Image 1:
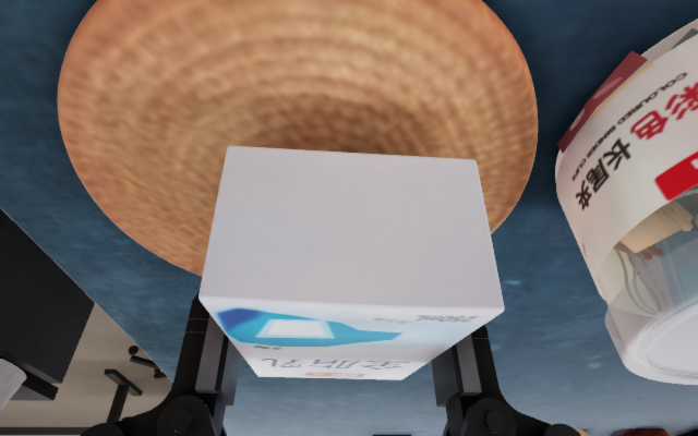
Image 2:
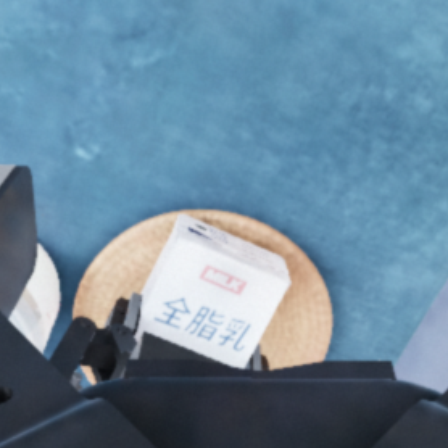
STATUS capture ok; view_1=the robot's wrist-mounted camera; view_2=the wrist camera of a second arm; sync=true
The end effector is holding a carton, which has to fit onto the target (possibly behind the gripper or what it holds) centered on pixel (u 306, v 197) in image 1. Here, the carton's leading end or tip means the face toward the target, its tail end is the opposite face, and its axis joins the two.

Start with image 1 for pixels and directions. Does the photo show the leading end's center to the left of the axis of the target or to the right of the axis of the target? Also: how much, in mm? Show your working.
Leading end at (340, 243), target at (306, 197)
Gap along the axis ≈ 9.2 mm
Pushed straight on, it lands at (340, 223)
Its miss has a component of 34.6 px right
Scale that way ≈ 2.74 px/mm
Offset = 34.6 / 2.74 = 12.6 mm
So: 12.6 mm right
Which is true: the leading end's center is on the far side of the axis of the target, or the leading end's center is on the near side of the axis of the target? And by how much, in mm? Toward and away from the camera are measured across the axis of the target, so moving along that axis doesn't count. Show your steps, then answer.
Image 1: leading end at (340, 243), target at (306, 197)
Image 2: leading end at (191, 314), target at (202, 332)
Let g be the gap along the axis, d the offset away from image 1's camera, and s the offset to the right in image 1
s ≈ 12.6 mm
In image 1 it looks 16.0 mm out along the axis: 0.76 g + 0.65 d - 0.04 s = 16.0
In image 2 it looks -9.6 mm out along the axis: 0.57 g - 0.78 d - 0.27 s = -9.6
Solving: g = 9.2 mm, d = 14.7 mm
So: 14.7 mm to the far side
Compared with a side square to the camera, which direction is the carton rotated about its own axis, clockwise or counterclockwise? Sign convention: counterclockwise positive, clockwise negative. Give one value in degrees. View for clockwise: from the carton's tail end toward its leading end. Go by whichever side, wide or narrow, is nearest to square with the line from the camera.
-4
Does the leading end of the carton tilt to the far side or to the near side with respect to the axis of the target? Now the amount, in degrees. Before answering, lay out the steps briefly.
If it were straight, the carton would be seen about 56° from end-on
It's seen about 64° from end-on
Its tail end leans 64 - 56 = 8° to the far side, so its leading end points to the near side
So: 8 degrees to the near side
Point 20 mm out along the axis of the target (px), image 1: (303, 244)
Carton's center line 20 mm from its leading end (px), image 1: (340, 296)
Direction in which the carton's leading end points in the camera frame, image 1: [0.00, -0.87, 0.50]
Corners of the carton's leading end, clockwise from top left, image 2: (181, 211), (282, 256), (201, 410), (101, 371)
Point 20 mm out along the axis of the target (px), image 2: (199, 352)
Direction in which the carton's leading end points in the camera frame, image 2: [-0.10, -0.22, 0.97]
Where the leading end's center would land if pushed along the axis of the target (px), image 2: (192, 305)
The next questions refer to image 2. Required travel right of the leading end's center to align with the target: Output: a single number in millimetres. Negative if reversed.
7.3
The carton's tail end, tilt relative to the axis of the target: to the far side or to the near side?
Near side
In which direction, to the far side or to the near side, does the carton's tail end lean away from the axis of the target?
Near side
